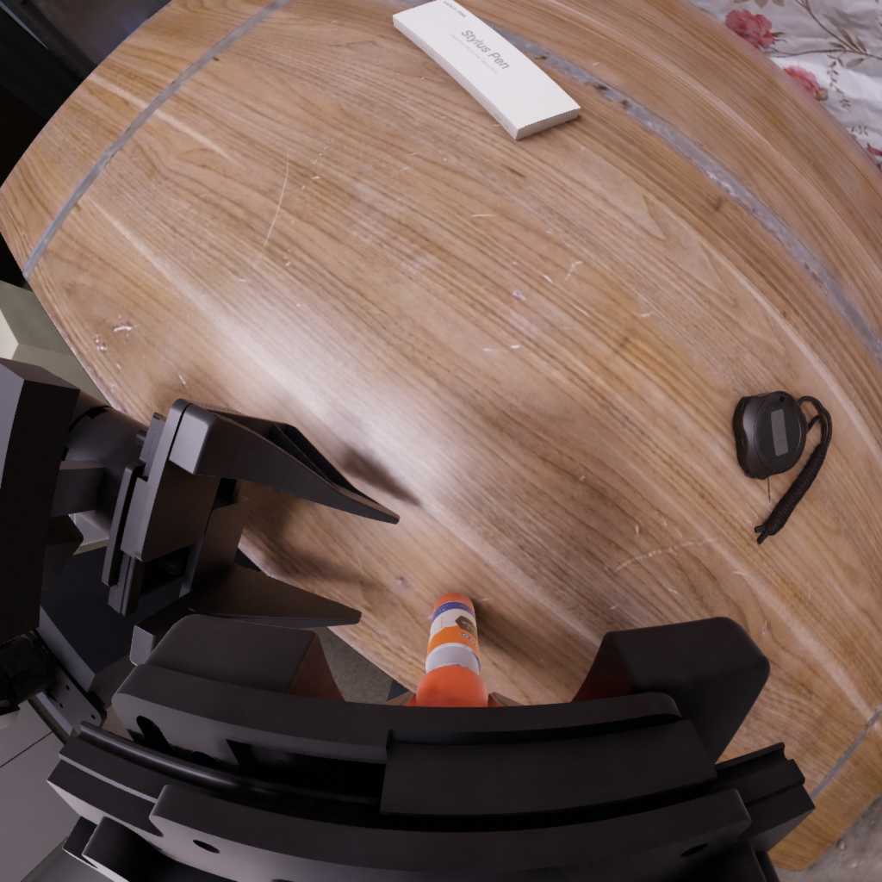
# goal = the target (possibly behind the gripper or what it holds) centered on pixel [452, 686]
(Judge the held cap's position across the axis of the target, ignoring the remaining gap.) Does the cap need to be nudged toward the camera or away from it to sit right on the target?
Away from it
